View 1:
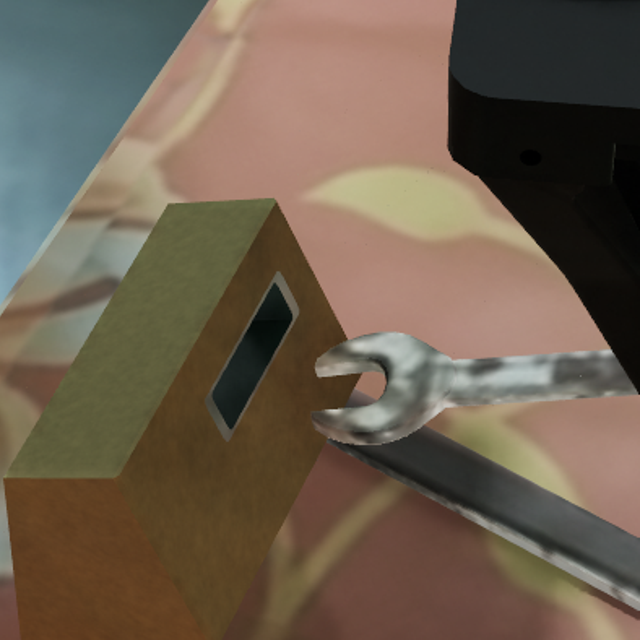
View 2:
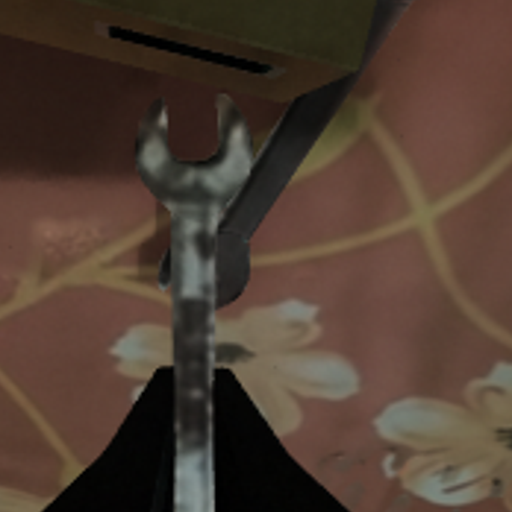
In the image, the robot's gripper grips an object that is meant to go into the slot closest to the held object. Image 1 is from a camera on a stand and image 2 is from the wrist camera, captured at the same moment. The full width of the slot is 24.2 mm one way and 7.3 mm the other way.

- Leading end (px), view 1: (312, 392)

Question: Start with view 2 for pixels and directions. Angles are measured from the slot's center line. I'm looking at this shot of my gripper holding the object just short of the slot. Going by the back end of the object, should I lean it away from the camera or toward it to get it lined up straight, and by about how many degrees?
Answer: Toward the camera, 11°

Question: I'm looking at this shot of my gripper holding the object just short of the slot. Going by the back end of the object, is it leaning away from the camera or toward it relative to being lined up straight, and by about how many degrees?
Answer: Away from the camera, 11°
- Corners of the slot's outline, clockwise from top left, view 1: (275, 280), (294, 316), (230, 432), (210, 395)
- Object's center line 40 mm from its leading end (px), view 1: (585, 376)

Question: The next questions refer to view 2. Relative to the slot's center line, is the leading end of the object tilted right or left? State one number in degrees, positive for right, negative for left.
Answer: -13
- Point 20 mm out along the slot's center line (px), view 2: (157, 184)
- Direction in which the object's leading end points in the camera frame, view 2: [-0.01, -0.97, -0.23]
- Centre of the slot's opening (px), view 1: (253, 355)

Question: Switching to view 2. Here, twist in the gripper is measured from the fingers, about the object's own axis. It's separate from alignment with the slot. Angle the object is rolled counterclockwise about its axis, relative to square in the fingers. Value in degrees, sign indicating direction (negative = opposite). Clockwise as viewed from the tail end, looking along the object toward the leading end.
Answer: 1
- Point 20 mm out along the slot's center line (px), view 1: (372, 352)
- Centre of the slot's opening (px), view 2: (189, 51)
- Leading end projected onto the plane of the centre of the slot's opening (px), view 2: (199, 68)
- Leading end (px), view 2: (193, 93)
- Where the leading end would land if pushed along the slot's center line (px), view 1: (288, 392)

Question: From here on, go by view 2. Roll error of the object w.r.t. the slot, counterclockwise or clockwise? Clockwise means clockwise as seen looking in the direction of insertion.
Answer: Counterclockwise

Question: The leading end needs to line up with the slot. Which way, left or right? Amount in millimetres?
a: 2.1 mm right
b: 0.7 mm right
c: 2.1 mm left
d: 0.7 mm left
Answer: c

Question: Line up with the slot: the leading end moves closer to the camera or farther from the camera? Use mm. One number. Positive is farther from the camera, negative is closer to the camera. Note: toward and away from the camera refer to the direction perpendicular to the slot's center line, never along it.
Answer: -10.6

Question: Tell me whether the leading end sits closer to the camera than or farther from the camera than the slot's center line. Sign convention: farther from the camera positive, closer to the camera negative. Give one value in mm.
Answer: 10.6
